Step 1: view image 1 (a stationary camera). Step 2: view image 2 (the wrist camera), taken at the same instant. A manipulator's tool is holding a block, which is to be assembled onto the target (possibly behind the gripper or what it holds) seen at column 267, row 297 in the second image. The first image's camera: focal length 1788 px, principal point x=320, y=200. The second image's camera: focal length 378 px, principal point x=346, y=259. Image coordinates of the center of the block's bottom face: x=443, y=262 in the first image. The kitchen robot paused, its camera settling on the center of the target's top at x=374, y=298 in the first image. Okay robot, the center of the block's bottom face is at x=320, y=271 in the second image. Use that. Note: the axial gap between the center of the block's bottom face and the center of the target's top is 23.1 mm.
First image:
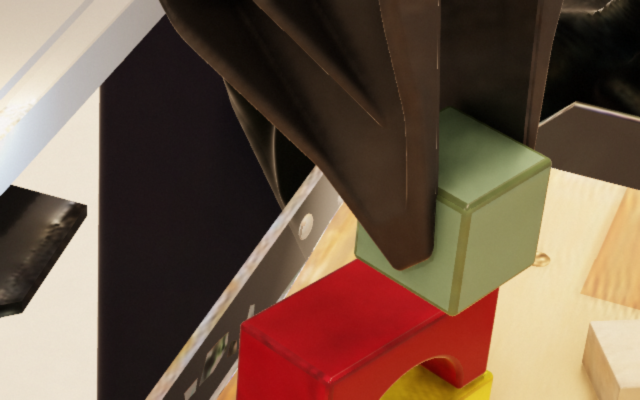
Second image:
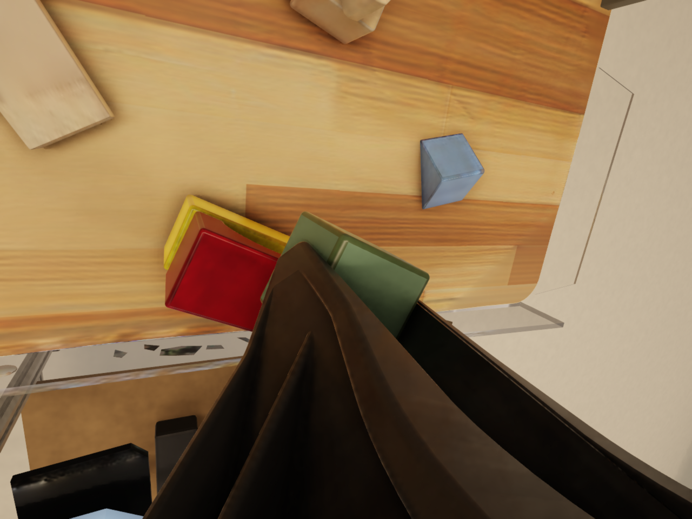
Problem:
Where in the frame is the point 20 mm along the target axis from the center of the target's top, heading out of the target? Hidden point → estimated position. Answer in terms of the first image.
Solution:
x=382, y=229
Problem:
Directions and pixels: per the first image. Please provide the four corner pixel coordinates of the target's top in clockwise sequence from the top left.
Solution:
x=237, y=321, x=412, y=224, x=503, y=277, x=330, y=383
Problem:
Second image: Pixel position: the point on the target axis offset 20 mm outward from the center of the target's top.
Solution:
x=281, y=322
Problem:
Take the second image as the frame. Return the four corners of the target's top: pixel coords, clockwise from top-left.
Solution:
x=201, y=227, x=351, y=288, x=318, y=352, x=163, y=308
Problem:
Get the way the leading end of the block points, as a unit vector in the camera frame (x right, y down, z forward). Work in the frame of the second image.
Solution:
[-0.43, -0.30, 0.85]
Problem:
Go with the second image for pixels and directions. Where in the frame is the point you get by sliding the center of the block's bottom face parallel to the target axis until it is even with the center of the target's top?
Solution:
x=298, y=250
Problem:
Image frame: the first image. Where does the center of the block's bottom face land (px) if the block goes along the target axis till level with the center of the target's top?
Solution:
x=432, y=344
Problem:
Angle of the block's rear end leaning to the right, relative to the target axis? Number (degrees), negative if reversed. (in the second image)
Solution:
1
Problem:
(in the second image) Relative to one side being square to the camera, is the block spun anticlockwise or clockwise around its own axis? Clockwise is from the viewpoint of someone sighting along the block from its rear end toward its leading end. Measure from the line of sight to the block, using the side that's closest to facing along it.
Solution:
Anticlockwise
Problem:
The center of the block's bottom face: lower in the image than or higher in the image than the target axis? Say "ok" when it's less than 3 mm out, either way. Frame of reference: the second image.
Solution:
Higher
